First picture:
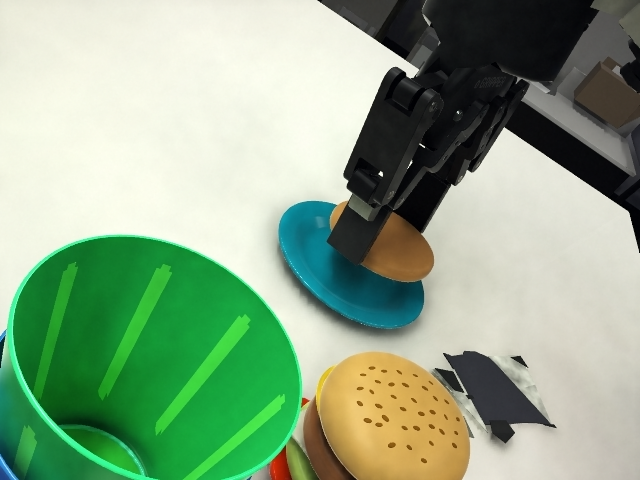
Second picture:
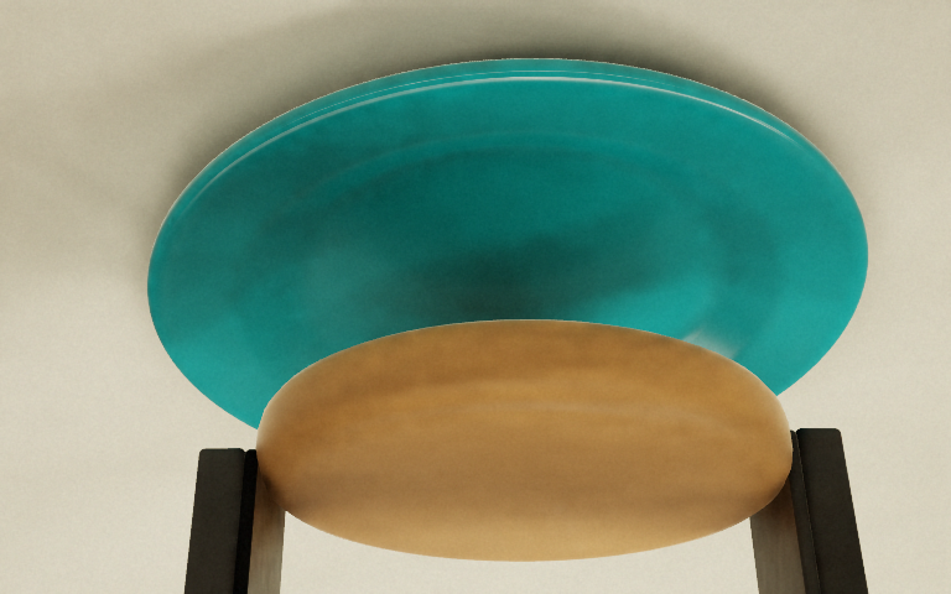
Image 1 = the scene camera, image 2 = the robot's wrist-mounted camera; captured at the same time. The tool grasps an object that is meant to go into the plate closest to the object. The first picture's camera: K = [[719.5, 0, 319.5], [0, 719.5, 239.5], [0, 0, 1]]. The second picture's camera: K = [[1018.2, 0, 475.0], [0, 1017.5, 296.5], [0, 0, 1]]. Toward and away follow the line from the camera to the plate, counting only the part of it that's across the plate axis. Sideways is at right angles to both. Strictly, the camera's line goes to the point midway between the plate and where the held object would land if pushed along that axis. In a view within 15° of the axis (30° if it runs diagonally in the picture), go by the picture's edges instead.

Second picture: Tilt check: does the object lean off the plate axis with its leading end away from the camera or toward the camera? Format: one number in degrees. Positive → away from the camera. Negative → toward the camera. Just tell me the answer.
-6

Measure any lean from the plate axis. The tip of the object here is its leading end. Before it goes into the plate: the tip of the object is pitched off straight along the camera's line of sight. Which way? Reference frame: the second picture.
Toward the lens

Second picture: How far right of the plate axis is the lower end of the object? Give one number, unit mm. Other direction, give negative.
+0.5
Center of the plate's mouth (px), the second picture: [510, 331]
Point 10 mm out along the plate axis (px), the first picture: [362, 248]
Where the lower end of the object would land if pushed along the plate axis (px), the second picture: [512, 306]
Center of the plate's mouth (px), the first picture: [354, 259]
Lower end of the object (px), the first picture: [378, 246]

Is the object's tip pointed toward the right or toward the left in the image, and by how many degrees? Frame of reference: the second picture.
Toward the right, 3°

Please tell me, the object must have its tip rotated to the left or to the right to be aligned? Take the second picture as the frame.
To the left.
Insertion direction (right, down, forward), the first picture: [-0.49, 0.68, 0.54]
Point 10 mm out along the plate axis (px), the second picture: [514, 392]
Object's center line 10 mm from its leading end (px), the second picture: [521, 501]

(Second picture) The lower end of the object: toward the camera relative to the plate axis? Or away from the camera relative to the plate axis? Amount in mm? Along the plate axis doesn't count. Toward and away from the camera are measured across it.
Toward, 6.5 mm
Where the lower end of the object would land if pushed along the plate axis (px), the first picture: [361, 267]
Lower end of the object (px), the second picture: [520, 425]
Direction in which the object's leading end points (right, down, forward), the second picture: [0.01, -0.88, 0.48]
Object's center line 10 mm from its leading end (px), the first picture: [386, 232]

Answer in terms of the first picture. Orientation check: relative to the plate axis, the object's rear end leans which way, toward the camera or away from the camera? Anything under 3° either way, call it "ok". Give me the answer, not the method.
Away

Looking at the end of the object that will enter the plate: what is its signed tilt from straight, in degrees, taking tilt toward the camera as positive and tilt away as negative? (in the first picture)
4°
